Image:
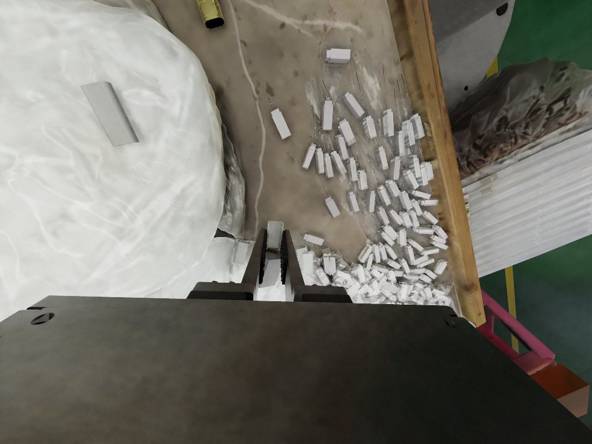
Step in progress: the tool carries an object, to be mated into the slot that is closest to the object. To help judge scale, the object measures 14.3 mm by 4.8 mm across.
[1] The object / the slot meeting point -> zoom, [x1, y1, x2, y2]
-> [230, 190, 330, 290]
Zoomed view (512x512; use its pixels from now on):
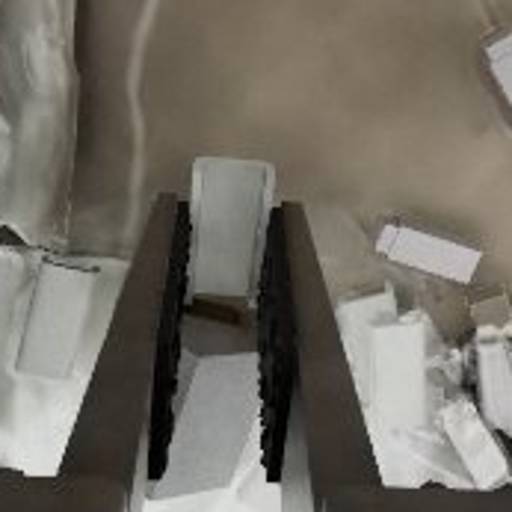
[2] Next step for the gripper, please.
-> Swing the object's back end 10° right and 17° to the far side, pivoting on its leading end. Shift the object 0.003 m left and 0.002 m to the far side. Then guide it straight in.
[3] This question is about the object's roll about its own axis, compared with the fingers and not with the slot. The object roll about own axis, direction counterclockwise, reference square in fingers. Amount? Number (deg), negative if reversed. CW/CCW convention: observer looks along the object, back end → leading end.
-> 0
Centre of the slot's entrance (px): (201, 308)
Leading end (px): (220, 297)
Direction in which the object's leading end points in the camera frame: [-0.15, 0.81, 0.57]
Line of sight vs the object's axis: 46°
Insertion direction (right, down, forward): [-0.33, 0.90, 0.30]
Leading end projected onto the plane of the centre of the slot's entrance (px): (213, 318)
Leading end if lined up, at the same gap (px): (208, 288)
